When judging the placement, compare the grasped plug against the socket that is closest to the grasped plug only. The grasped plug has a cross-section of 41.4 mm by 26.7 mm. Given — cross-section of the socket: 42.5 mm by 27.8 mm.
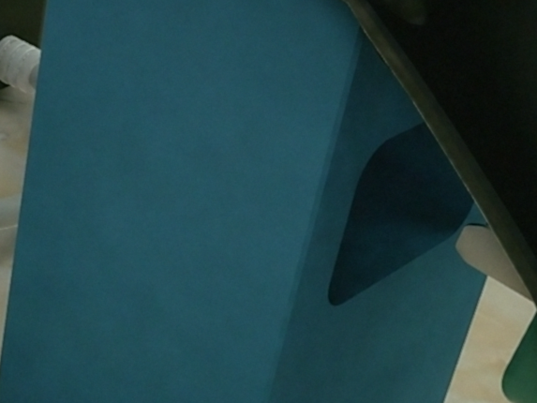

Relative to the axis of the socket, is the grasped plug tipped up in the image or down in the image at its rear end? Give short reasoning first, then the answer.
Leading end at (476, 223)
10 mm back along its center line: (535, 257)
If it were straight, that would be at (535, 254)
The difference has a component of 2.4 px down in the image
At about 6.96 px/mm, that's 2.4 / 6.96 = 0.3 mm
Its rear end leans asin(0.3 / 10) = 2° that way, so its leading end points up in the image
Final answer: Down

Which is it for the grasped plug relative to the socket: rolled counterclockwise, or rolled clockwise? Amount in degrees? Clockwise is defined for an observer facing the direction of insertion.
Clockwise, 7°

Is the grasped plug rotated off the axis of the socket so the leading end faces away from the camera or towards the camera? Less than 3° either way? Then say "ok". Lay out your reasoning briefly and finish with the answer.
If it were straight, the grasped plug would be seen about 71° from end-on
It's seen about 79° from end-on
Its rear end leans 79 - 71 = 8° away from the camera, so its leading end points towards the camera
Final answer: Towards

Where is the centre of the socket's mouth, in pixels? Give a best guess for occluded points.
(421, 192)

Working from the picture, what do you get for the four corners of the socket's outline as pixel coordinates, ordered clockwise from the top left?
(366, 149), (515, 78), (466, 227), (320, 317)

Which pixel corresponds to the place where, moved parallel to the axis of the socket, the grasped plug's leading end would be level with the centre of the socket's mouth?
(421, 193)
